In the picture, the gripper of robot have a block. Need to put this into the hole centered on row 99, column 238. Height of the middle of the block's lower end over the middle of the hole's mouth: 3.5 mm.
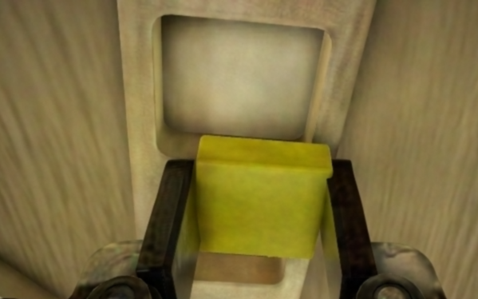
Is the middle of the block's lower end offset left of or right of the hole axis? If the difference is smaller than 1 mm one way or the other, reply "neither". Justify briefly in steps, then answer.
Leading end at (260, 185), hole at (238, 99)
Gap along the axis ≈ 3.5 mm
Pushed straight in, it lands at (259, 177)
Its miss has a component of 22.2 px right
Scale that way ≈ 3.95 px/mm
Offset = 22.2 / 3.95 = 5.6 mm
=> right
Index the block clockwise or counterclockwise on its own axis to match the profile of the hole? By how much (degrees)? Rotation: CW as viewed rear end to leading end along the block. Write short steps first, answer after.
Across its leading end, its midline runs from (200, 181) to (319, 190)
Matched to the hole, that would run from (200, 180) to (319, 191)
So it's rolled about 1° counterclockwise
=> 1 degree clockwise
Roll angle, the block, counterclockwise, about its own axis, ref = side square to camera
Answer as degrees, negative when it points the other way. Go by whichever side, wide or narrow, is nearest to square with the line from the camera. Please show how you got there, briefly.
Across its leading end, its midline runs from (200, 181) to (319, 190)
Square to the camera, that would run from (200, 184) to (319, 187)
So it's rolled about 4° clockwise
=> -4
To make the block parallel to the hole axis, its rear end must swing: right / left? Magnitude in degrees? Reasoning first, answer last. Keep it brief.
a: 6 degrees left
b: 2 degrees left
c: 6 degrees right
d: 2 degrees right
Leading end at (260, 185)
10 mm back along its center line: (259, 213)
If it were straight, that would be at (260, 212)
The difference has a component of 1.2 px left
At about 4.05 px/mm, that's 1.2 / 4.05 = 0.3 mm
Its rear end leans asin(0.3 / 10) = 2° that way, so its leading end points right
=> d
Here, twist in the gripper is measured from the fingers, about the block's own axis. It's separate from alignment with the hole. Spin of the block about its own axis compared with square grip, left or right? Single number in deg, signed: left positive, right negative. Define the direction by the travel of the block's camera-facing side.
-7
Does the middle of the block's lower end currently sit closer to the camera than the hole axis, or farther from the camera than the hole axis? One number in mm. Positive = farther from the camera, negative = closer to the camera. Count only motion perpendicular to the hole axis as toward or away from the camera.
+24.3
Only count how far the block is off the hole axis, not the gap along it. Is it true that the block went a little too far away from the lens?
Yes
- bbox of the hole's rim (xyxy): [151, 12, 336, 168]
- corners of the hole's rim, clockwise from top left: (151, 12), (336, 30), (306, 168), (156, 156)
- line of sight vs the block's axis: 42 degrees
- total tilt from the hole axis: 2 degrees
